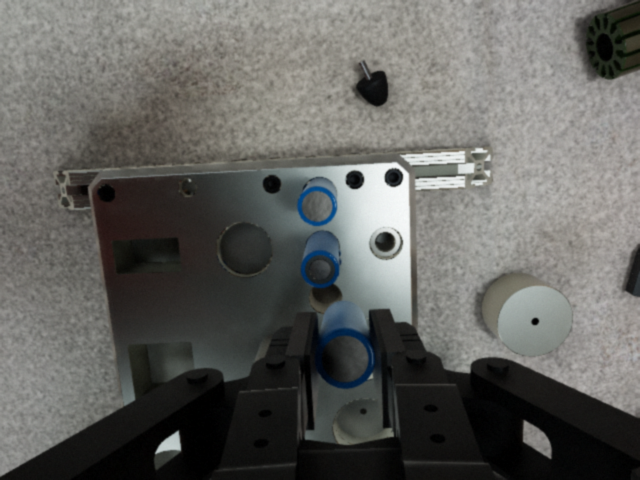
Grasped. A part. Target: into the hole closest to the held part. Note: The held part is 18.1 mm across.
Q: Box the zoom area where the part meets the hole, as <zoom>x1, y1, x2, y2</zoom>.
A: <zoom>220, 190, 480, 450</zoom>
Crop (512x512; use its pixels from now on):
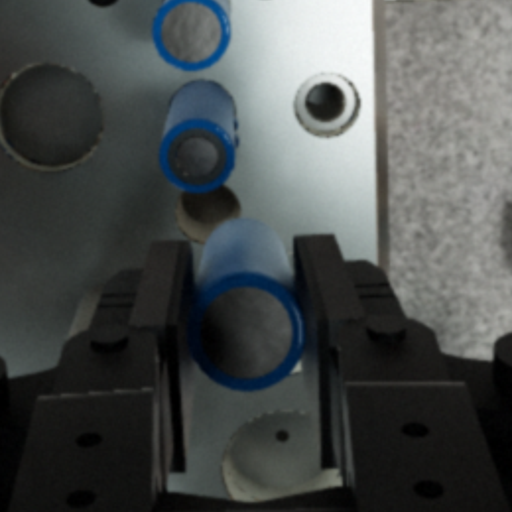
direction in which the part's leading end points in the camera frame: [0.05, 0.00, 1.00]
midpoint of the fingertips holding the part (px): (245, 307)
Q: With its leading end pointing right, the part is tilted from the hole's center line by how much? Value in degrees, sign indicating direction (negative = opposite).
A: 1
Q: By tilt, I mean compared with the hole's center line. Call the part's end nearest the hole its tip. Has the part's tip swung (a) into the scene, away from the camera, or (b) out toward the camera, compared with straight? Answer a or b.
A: a
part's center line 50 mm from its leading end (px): (245, 311)
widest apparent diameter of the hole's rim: 64 px
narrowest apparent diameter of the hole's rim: 60 px
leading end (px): (244, 258)
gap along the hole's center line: 66 mm
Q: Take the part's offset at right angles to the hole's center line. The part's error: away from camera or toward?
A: Toward the camera.
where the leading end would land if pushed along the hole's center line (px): (237, 174)
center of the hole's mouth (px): (207, 212)
